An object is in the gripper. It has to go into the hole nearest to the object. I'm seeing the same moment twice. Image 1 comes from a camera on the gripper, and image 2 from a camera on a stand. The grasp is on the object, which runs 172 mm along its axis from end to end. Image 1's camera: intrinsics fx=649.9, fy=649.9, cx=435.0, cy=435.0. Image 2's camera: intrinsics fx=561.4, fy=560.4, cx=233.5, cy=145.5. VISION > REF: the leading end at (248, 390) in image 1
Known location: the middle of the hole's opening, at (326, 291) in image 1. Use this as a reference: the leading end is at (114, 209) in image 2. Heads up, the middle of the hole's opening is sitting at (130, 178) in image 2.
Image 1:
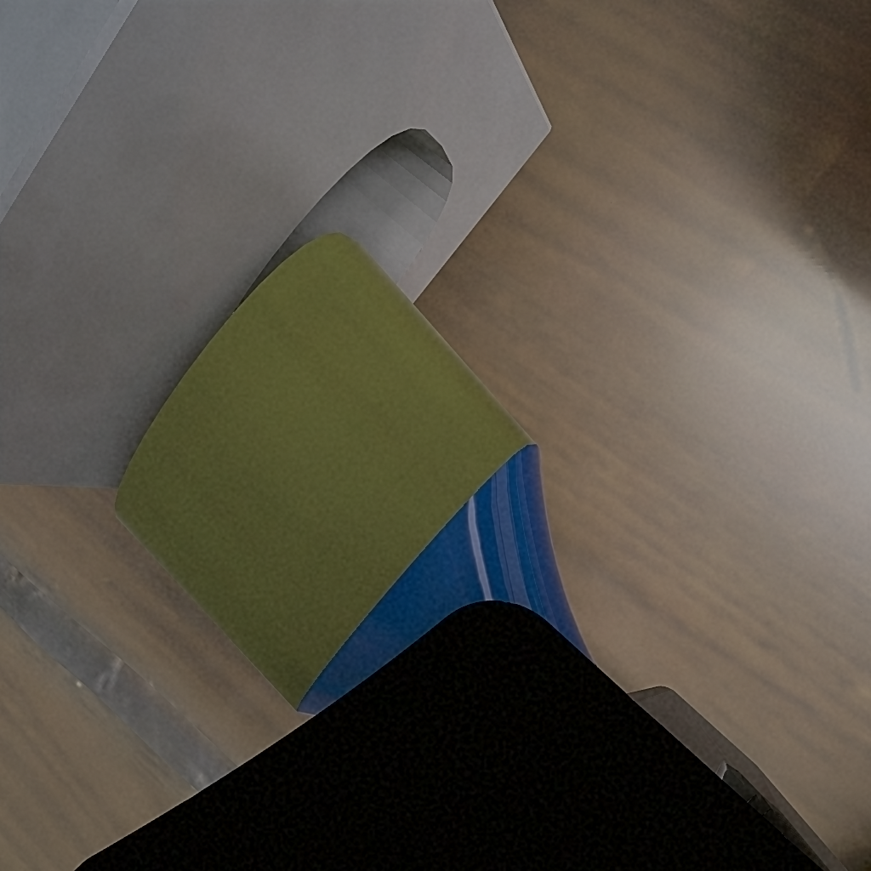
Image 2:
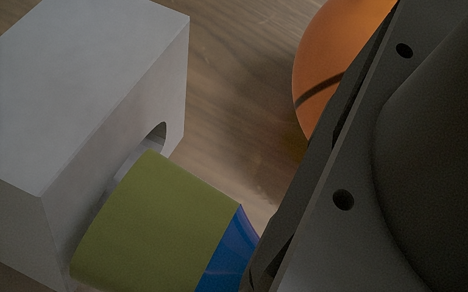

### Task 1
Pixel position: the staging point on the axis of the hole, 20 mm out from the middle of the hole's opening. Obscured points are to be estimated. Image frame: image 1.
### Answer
(409, 372)
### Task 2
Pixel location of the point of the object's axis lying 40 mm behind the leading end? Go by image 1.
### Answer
(436, 584)
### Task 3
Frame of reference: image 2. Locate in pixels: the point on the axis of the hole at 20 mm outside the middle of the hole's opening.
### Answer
(177, 200)
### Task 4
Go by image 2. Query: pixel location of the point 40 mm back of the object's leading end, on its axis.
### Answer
(218, 260)
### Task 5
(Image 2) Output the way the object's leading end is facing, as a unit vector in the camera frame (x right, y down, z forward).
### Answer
[-0.90, -0.41, 0.12]
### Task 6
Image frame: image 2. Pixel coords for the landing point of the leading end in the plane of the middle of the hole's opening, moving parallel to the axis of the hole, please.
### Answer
(102, 204)
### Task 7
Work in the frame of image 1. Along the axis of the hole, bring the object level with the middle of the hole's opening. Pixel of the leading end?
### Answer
(231, 370)
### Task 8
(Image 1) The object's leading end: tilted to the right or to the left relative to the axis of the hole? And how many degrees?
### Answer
left, 2 degrees
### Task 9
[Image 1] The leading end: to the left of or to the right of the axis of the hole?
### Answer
left
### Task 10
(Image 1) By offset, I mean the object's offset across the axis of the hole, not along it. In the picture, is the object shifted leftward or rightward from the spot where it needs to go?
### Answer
It's shifted leftward.
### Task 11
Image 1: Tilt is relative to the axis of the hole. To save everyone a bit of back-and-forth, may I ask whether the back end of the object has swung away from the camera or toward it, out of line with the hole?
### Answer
Away
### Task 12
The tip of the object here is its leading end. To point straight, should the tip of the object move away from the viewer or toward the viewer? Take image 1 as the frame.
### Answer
away
